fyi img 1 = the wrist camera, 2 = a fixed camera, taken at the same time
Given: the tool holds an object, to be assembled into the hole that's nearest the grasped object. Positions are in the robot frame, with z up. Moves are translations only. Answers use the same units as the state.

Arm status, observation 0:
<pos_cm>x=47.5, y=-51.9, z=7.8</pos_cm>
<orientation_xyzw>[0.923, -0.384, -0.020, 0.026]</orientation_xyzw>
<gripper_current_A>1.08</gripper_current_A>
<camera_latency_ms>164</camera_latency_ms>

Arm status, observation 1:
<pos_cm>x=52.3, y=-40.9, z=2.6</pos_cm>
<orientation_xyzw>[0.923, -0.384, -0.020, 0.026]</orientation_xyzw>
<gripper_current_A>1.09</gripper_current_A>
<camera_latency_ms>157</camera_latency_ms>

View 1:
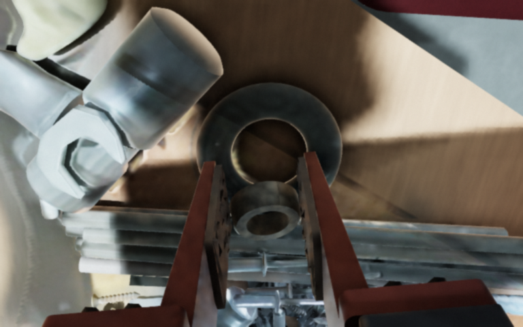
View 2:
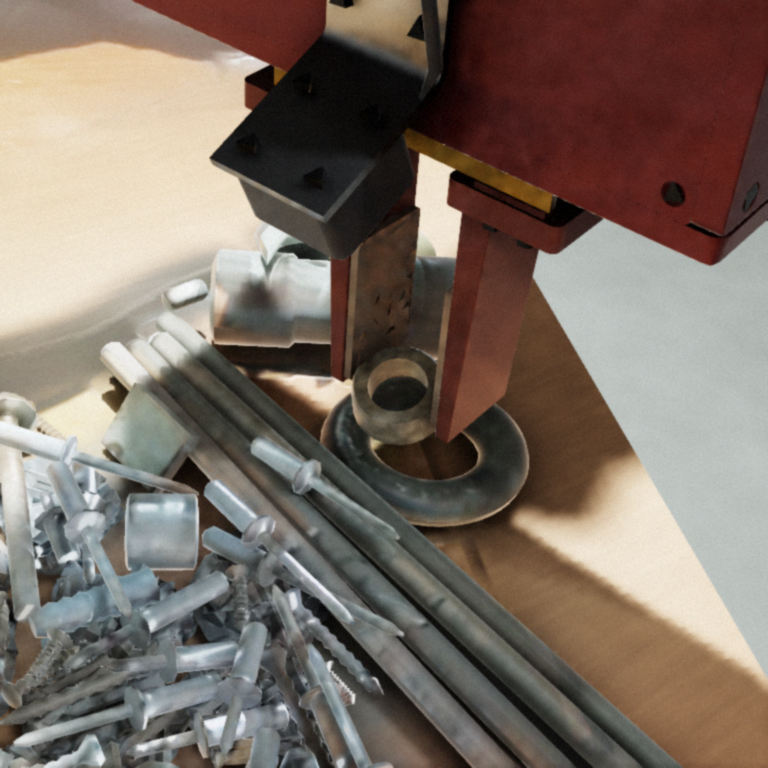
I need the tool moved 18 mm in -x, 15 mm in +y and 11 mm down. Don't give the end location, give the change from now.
x=-1.8, y=1.5, z=-1.1
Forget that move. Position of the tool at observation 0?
x=47.5, y=-51.9, z=7.8
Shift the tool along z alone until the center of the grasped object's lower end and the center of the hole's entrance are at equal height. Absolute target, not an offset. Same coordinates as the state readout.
x=52.3, y=-40.9, z=1.3
